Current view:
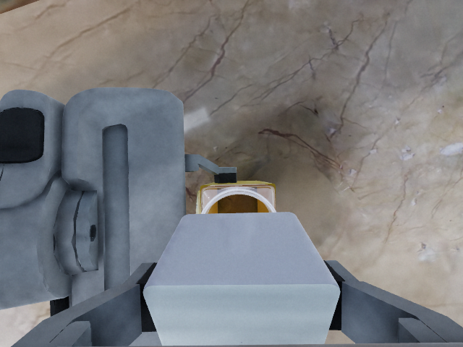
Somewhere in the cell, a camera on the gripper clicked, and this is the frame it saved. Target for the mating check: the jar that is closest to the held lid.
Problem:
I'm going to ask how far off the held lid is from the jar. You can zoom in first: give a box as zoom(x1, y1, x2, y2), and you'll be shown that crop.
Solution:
zoom(150, 127, 370, 347)
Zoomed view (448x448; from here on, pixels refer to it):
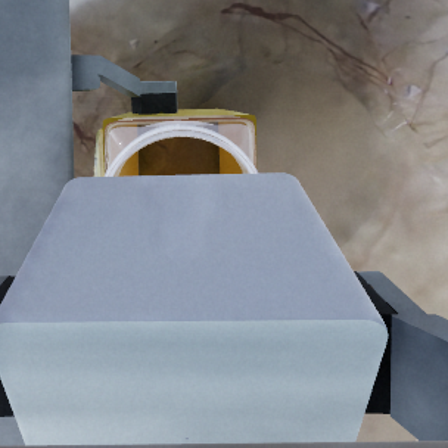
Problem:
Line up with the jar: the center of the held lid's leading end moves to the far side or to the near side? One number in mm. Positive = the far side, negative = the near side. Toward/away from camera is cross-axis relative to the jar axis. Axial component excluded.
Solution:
-6
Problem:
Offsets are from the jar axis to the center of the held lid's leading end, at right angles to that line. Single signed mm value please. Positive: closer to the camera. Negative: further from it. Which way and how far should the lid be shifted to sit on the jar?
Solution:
6
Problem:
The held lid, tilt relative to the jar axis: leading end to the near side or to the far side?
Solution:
near side
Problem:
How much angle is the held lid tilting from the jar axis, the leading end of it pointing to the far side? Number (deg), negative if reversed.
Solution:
-26
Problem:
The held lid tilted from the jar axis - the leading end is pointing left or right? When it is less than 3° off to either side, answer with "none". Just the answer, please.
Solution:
none
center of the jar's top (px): [182, 216]
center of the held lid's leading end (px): [183, 261]
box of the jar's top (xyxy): [97, 131, 267, 302]
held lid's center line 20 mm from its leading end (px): [184, 344]
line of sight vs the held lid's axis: 48°
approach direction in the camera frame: [0.02, 0.02, 1.00]
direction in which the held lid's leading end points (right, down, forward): [0.02, -0.42, 0.91]
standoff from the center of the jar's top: 15 mm
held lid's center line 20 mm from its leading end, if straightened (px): [185, 304]
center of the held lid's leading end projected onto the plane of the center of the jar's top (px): [181, 238]
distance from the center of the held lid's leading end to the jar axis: 6 mm
